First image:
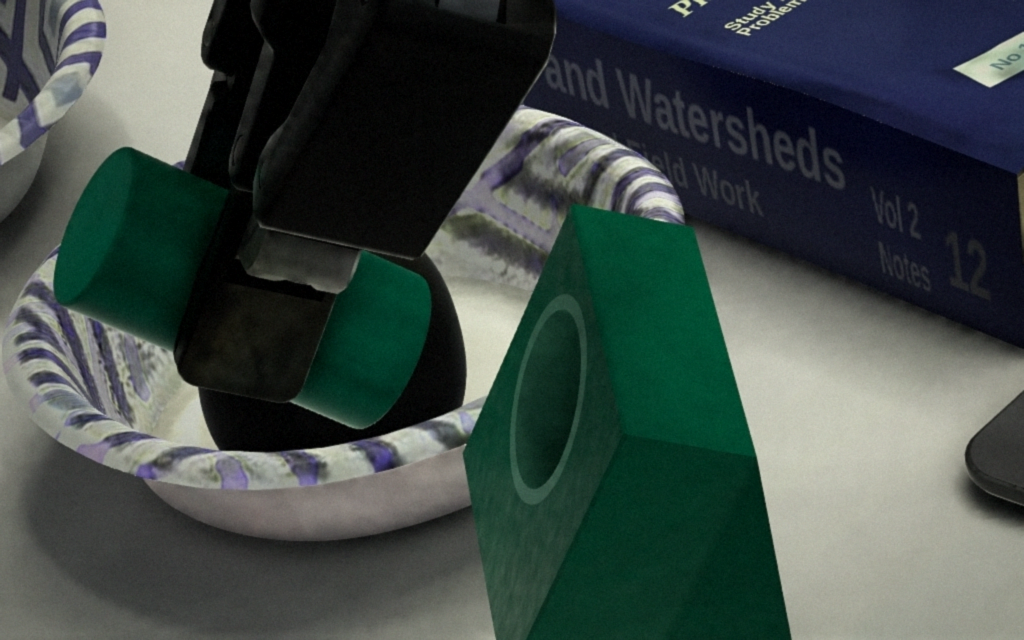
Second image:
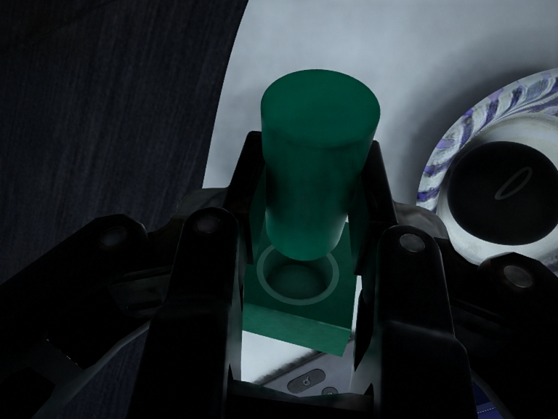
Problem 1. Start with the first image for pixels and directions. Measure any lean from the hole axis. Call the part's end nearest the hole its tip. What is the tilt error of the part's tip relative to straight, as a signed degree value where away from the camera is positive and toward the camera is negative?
+7°

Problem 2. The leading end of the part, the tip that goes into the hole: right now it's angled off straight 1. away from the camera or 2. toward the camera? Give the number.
1

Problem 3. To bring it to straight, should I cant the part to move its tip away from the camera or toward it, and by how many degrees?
Tip toward the camera, 7°

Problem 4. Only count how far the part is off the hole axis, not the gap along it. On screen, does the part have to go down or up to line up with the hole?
Down

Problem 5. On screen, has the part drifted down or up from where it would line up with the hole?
Up

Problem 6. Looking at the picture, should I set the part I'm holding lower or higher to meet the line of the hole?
lower

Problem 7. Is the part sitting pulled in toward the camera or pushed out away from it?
Pulled in toward the camera, 1 mm.

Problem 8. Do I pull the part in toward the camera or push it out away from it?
Push it out away from the camera, 1 mm.

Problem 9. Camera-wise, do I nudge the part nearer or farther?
farther

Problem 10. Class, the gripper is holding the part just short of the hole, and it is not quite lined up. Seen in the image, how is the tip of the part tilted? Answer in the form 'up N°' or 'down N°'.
down 12°
